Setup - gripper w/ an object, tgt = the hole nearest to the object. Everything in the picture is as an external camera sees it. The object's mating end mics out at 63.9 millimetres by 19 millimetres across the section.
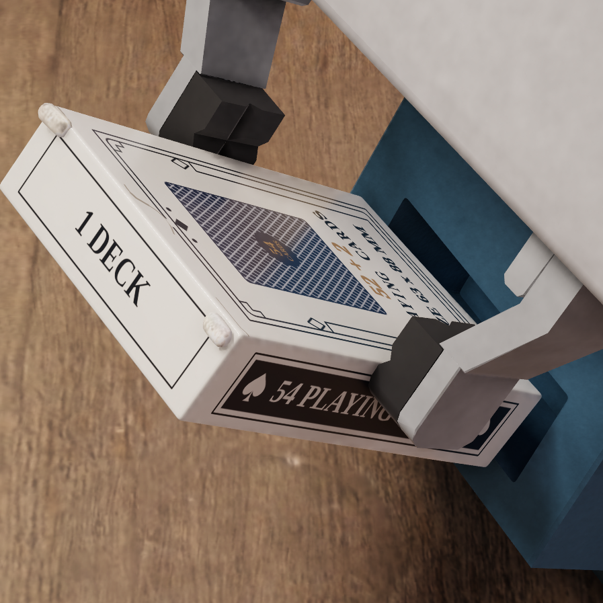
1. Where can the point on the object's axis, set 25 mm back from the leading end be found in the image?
(346,310)
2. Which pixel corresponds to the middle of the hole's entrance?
(457,334)
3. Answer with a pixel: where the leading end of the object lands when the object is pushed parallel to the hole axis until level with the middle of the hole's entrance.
(460,333)
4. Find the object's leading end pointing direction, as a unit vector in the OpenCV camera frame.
[0.58, 0.13, 0.80]
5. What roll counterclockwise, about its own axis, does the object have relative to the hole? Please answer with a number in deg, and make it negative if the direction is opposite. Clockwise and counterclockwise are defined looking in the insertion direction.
0
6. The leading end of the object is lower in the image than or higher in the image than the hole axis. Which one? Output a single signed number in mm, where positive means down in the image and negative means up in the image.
-0.4
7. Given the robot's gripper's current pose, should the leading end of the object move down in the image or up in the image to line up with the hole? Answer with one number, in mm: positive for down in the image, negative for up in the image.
0.4
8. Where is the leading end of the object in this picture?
(422,328)
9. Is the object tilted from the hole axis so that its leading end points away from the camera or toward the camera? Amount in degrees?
11° away
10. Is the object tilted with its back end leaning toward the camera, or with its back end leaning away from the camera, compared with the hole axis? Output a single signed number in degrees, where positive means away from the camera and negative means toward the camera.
-11
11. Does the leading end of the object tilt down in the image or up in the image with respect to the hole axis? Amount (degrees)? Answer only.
3° down
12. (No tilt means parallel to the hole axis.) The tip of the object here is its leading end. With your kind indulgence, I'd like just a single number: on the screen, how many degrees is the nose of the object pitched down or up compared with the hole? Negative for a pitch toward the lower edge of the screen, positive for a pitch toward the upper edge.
-3°
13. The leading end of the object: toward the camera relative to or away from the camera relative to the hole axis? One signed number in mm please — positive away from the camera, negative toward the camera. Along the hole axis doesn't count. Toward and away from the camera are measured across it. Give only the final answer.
-0.6
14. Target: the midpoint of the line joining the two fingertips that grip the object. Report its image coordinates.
(292,289)
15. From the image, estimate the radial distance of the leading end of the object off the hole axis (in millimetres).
0.7
